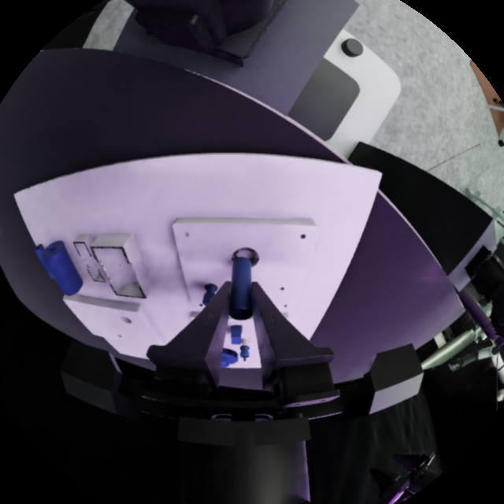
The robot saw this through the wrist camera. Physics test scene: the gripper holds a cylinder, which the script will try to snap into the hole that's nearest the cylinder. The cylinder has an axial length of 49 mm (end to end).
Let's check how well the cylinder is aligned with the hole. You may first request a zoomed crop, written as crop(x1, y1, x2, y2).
crop(180, 230, 280, 330)
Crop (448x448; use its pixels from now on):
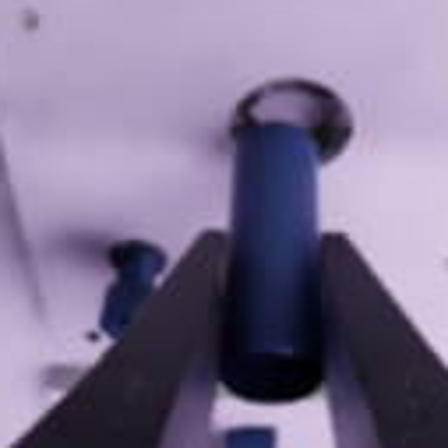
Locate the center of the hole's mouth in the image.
(291, 127)
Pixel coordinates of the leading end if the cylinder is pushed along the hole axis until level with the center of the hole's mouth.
(275, 140)
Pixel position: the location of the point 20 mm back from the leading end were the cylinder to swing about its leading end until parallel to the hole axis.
(273, 231)
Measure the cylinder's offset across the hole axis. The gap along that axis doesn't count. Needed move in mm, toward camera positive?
3 mm
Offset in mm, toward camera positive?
-3 mm
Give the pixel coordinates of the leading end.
(274, 150)
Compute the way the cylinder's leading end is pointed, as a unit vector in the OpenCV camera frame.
[-0.03, -0.64, 0.77]
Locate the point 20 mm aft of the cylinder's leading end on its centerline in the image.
(273, 232)
